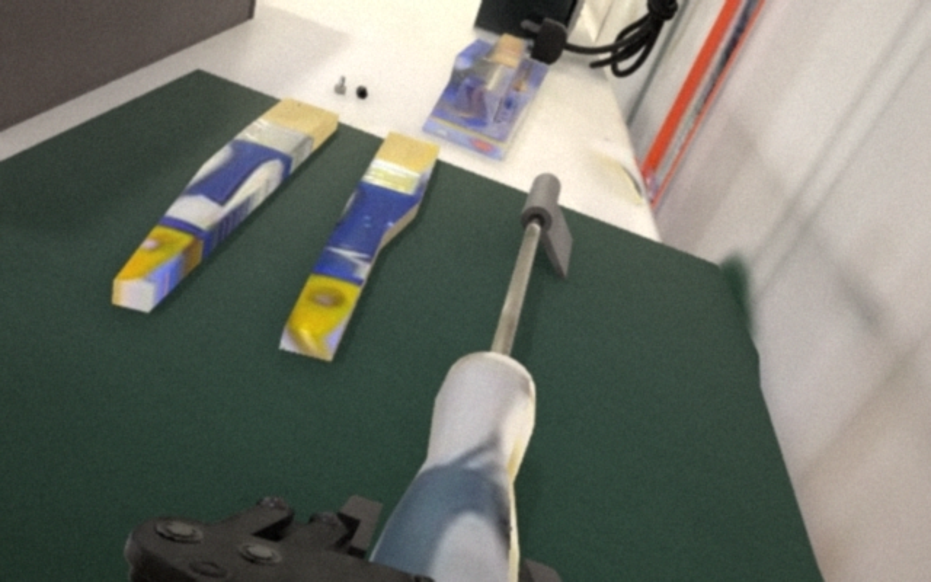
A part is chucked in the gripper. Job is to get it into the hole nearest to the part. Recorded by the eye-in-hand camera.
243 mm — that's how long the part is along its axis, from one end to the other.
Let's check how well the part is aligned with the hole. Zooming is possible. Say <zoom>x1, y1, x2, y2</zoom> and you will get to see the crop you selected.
<zoom>470, 150, 620, 300</zoom>
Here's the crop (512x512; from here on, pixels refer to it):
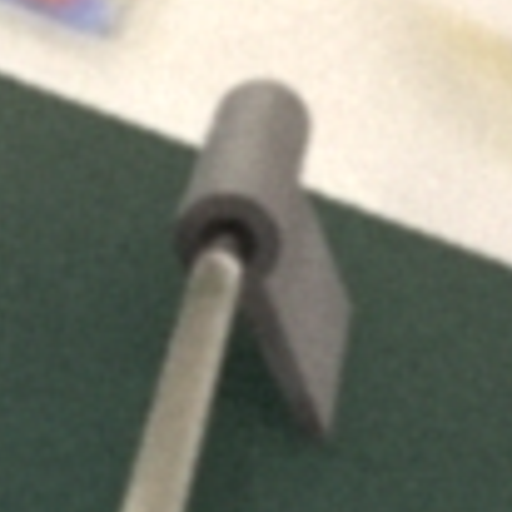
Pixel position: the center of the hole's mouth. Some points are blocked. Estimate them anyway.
[227, 242]
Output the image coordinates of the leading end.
[226, 240]
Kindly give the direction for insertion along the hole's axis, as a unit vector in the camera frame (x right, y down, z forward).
[0.20, -0.48, 0.86]
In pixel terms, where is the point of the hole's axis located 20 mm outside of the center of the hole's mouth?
[208, 306]
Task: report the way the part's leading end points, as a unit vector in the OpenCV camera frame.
[0.19, -0.50, 0.85]
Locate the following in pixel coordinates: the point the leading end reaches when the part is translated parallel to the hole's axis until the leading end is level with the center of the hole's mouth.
[228, 231]
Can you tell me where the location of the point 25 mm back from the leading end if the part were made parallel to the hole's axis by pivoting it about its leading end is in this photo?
[201, 322]
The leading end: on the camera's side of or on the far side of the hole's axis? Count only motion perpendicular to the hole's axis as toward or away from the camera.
Camera's side
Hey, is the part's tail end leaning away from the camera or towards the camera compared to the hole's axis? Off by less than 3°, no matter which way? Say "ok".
ok
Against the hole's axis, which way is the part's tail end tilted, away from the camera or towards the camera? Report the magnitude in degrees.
1.0° away
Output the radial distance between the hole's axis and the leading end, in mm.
2
